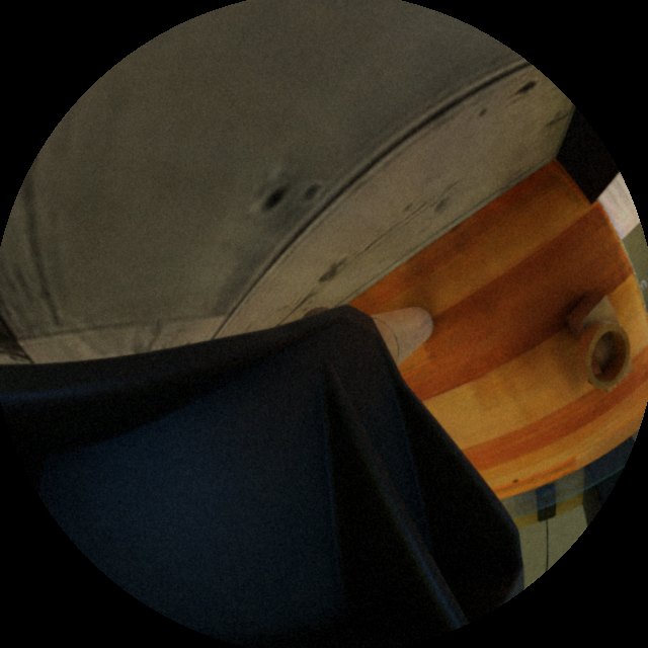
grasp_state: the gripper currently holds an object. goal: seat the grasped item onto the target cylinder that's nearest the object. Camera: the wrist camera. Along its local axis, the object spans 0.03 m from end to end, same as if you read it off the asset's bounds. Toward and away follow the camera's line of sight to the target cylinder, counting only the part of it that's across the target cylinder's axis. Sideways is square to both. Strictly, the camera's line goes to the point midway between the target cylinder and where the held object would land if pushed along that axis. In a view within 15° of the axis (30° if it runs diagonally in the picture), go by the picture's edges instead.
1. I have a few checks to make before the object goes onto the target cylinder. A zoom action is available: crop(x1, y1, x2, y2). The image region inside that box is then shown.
crop(320, 280, 450, 410)
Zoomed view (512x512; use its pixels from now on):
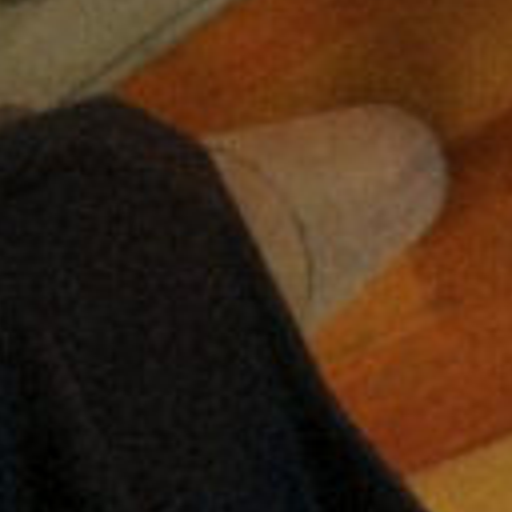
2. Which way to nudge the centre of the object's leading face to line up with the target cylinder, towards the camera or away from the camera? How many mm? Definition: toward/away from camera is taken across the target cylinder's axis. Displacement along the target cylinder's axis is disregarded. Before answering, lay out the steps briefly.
Leading end at [188, 285], target cylinder at [190, 272]
Gap along the axis ≈ 7.5 mm
Pushed straight on, it lands at [216, 271]
Its miss has a component of 24.3 px towards the camera
Scale that way ≈ 7.75 px/mm
Offset = 24.3 / 7.75 = 3.1 mm
=> Away, 3.1 mm
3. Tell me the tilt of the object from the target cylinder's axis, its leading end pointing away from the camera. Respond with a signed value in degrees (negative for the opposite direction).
-3
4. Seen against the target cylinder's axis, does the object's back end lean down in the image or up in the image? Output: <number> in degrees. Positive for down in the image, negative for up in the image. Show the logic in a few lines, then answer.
Leading end at [188, 285]
10 mm back along its center line: [128, 282]
If it were straight, that would be at [143, 308]
The difference has a component of 29.9 px up in the image
At about 10.25 px/mm, that's 29.9 / 10.25 = 2.9 mm
Its back end leans asin(2.9 / 10) = 17° that way, so its leading end points down in the image
=> -17
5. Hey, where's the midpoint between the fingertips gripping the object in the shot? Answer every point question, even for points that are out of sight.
[26, 233]
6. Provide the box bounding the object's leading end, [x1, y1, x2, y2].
[87, 152, 308, 421]
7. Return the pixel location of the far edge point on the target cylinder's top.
[95, 319]
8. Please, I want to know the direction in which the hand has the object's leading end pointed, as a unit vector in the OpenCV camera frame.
[0.72, 0.13, 0.68]
